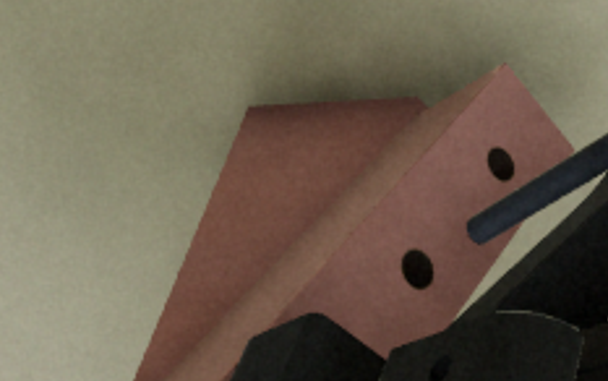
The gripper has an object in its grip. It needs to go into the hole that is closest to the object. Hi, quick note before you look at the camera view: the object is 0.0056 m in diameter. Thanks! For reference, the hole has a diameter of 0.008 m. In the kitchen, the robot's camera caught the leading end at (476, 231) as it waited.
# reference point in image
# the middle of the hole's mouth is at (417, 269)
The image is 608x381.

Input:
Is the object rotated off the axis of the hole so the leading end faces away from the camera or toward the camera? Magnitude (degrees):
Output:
toward, 8.0°
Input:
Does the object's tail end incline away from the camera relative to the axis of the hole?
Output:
yes
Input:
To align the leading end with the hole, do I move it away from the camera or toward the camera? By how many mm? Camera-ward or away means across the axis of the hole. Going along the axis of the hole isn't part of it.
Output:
away, 3.9 mm
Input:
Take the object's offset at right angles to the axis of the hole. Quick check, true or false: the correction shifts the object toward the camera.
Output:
False
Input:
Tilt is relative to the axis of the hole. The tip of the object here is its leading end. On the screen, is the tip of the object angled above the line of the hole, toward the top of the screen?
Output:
No
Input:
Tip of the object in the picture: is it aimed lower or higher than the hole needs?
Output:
lower
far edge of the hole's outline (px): (430, 263)
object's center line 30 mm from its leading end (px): (588, 163)
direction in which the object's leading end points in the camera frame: [-0.64, 0.55, 0.53]
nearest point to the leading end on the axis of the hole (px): (493, 235)
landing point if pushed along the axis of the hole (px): (400, 265)
